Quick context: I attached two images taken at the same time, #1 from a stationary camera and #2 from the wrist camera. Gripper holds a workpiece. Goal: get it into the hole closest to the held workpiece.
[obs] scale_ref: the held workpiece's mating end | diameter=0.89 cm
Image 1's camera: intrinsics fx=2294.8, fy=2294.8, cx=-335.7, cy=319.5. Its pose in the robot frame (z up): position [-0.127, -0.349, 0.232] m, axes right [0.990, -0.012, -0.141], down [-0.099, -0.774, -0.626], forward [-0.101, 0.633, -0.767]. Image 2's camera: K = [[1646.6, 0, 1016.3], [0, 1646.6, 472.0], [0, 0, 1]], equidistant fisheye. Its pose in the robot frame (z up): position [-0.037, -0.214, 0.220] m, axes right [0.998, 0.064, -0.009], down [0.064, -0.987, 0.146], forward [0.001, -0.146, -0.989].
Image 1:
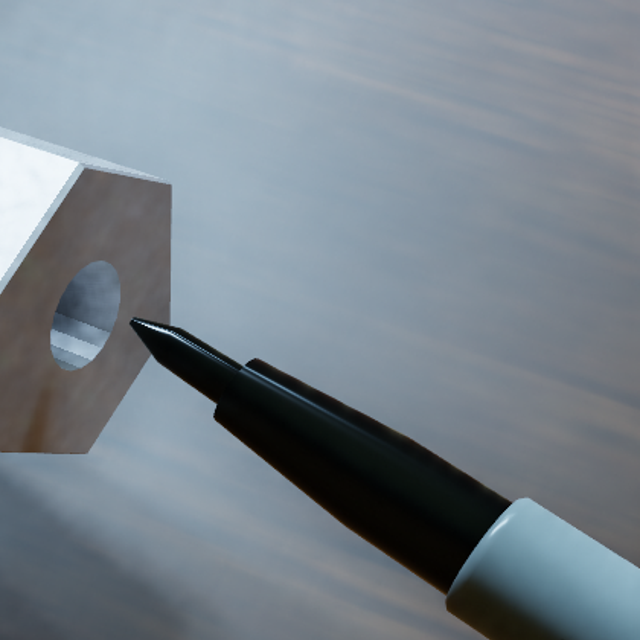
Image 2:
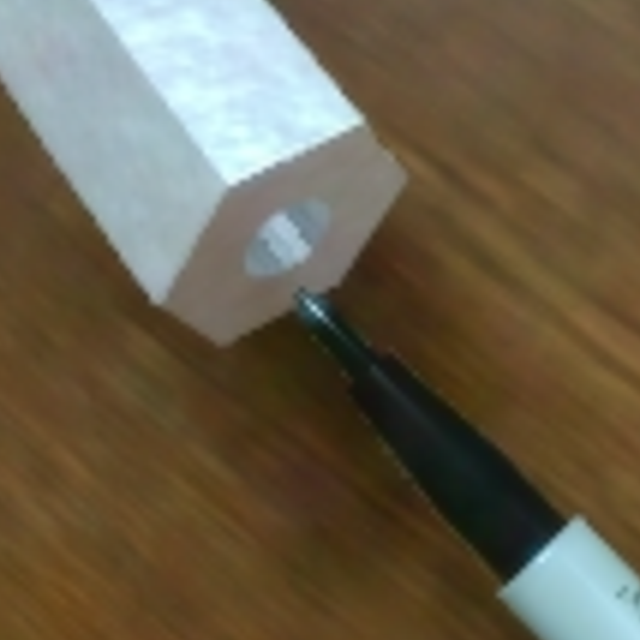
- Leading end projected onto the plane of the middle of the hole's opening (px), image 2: (261, 244)

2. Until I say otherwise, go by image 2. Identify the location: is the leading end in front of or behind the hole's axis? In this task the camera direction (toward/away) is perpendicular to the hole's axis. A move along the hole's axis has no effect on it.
In front
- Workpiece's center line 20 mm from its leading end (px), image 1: (325, 448)
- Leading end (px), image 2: (296, 289)
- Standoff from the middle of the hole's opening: 6.5 mm

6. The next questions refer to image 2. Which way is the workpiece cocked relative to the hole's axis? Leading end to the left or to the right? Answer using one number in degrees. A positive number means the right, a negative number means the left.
-3

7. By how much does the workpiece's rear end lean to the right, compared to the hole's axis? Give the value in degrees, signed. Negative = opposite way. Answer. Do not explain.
3
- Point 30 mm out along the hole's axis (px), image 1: (384, 427)
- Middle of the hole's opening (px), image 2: (287, 239)
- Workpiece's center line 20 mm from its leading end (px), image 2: (431, 441)

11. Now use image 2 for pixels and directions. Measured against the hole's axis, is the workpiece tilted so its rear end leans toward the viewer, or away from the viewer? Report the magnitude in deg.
17° away

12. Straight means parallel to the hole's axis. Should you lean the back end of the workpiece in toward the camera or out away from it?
toward
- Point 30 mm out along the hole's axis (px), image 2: (462, 457)
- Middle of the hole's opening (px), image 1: (86, 316)
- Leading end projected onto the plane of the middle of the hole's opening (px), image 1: (71, 298)
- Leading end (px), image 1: (132, 320)

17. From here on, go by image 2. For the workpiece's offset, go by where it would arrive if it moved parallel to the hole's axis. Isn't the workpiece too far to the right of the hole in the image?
No

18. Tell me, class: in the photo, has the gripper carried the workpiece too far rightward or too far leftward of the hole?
It has carried it too far leftward.
